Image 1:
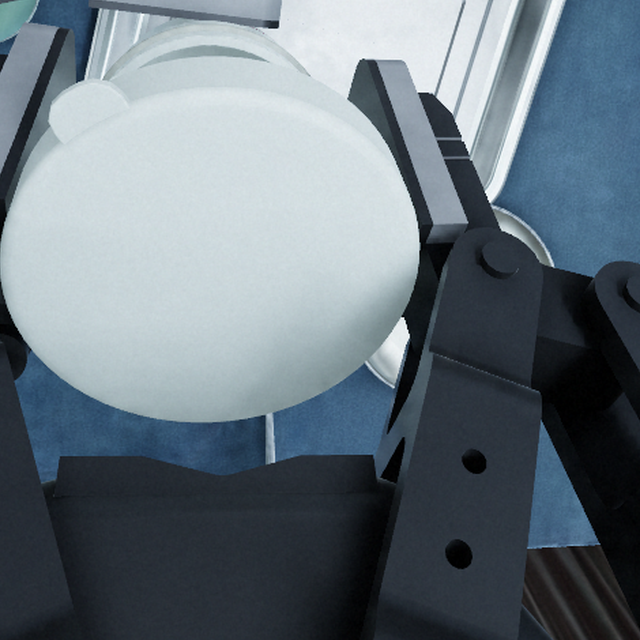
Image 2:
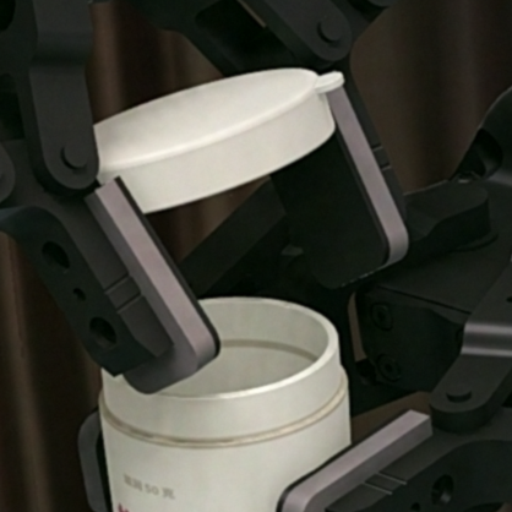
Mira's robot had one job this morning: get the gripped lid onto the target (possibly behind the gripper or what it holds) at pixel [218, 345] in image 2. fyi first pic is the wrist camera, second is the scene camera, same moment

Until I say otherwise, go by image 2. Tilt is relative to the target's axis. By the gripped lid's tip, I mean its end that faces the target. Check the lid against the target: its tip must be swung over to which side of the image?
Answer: Left

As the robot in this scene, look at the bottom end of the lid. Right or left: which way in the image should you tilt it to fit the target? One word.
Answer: left

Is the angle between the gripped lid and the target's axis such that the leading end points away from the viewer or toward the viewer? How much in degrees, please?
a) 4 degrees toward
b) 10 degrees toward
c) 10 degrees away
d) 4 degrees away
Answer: b

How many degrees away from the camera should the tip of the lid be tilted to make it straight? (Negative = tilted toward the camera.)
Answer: 10°
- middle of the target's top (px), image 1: (211, 161)
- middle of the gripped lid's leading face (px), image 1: (216, 232)
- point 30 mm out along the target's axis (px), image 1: (214, 215)
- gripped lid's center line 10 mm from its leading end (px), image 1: (218, 278)
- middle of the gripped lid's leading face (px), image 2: (198, 169)
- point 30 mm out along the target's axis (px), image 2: (204, 199)
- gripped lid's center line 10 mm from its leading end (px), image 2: (182, 118)
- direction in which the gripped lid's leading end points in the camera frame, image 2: [0.30, 0.92, 0.24]
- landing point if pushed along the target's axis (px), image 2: (216, 345)
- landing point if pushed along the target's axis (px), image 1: (212, 164)
